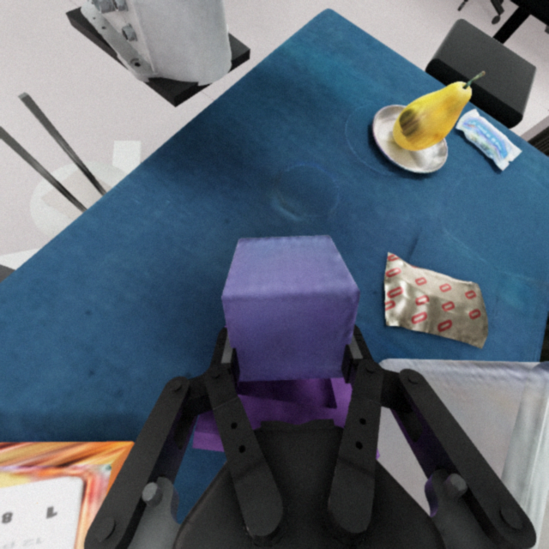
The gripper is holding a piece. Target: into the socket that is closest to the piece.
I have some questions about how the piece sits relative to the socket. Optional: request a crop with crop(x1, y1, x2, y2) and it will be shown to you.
crop(190, 190, 480, 480)
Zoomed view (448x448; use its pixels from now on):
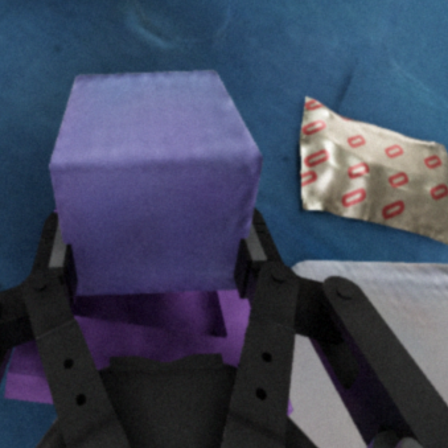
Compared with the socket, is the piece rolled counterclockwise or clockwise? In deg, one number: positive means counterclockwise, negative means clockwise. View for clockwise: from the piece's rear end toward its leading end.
1
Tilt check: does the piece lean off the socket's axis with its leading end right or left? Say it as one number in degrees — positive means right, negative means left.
13
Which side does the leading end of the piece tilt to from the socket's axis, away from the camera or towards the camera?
Away
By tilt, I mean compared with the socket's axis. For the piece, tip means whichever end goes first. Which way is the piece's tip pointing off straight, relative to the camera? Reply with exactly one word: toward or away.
away
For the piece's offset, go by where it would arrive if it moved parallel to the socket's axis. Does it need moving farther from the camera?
No.
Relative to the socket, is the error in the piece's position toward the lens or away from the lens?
Away from the lens
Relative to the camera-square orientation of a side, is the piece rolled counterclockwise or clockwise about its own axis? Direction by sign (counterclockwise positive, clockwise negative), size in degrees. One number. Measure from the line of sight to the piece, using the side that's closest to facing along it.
3
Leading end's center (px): (149, 229)
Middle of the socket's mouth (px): (143, 256)
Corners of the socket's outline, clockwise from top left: (82, 196), (199, 217), (228, 338), (58, 313)
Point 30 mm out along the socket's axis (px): (158, 211)
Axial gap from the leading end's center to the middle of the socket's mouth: 13.5 mm
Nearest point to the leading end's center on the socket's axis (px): (149, 236)
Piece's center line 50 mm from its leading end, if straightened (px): (177, 145)
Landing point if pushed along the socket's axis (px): (143, 248)
